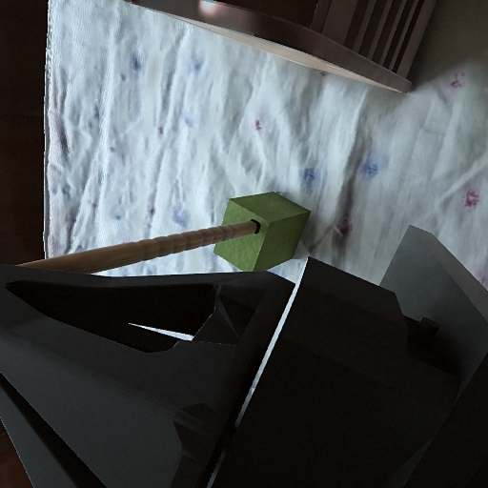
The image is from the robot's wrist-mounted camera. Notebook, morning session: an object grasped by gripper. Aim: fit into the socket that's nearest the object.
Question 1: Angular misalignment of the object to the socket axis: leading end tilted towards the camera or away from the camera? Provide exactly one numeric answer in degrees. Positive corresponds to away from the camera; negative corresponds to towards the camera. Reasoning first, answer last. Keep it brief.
If it were straight, the object would be seen about 35° from end-on
It's seen about 27° from end-on
Its rear end leans 35 - 27 = 8° towards the camera, so its leading end points away from the camera
=> 8
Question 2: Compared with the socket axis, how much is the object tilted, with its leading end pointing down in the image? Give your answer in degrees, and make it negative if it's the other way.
1
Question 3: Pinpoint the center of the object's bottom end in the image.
x=251, y=227
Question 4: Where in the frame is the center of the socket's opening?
x=254, y=226
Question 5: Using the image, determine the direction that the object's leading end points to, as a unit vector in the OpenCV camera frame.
[0.46, -0.13, 0.88]
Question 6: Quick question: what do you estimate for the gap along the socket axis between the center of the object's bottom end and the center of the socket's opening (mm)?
3.4 mm
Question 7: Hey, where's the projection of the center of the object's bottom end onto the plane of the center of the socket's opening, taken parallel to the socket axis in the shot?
x=254, y=226
